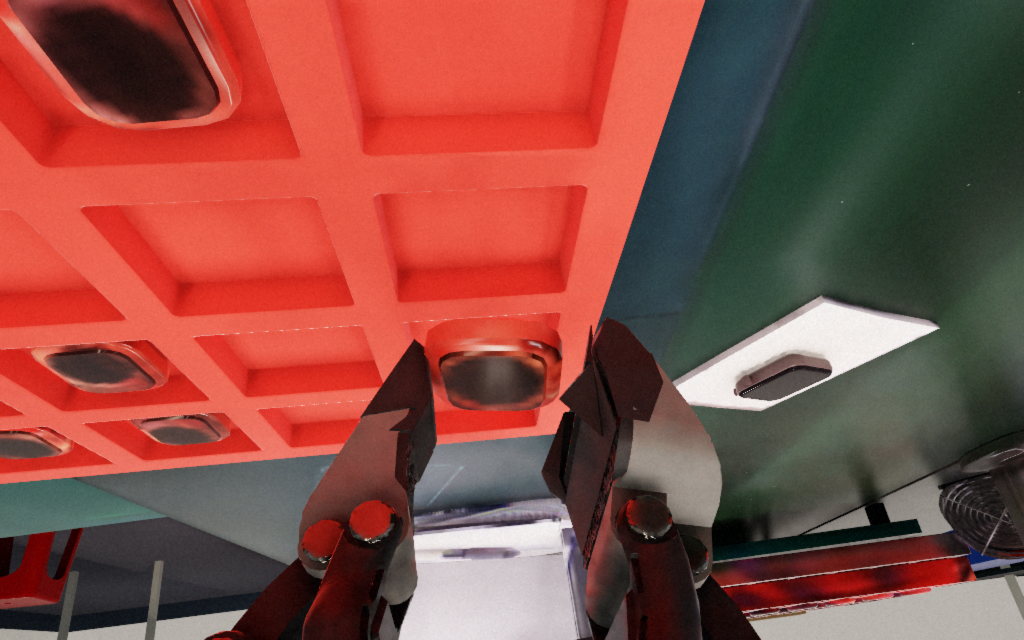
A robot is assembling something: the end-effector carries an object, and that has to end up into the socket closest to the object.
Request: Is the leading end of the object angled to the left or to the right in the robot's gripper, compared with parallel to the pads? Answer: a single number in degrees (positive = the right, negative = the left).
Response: 0
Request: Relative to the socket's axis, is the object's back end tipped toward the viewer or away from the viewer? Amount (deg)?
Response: 3 degrees toward
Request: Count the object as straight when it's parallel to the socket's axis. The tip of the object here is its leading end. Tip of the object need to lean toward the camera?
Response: Yes
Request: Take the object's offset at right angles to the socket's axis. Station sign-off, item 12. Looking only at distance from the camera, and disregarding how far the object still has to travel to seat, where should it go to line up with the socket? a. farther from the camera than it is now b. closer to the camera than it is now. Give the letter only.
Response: b
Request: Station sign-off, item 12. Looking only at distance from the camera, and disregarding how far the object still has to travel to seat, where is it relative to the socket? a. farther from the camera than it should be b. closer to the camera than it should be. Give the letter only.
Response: a
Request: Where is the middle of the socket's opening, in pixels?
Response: (482, 251)
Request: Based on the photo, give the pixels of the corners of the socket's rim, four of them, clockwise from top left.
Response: (373, 194), (594, 184), (564, 293), (393, 304)
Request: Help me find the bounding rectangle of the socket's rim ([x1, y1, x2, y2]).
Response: [373, 184, 594, 304]
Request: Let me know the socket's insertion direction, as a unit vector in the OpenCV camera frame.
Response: [-0.12, -0.88, 0.46]
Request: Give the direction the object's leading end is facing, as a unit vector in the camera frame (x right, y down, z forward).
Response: [0.02, -0.86, 0.51]
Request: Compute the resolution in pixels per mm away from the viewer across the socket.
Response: 2.1
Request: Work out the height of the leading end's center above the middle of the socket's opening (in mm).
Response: 30
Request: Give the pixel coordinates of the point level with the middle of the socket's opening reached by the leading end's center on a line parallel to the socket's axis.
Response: (483, 252)
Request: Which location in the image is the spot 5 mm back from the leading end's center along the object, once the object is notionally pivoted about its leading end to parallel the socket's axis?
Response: (497, 369)
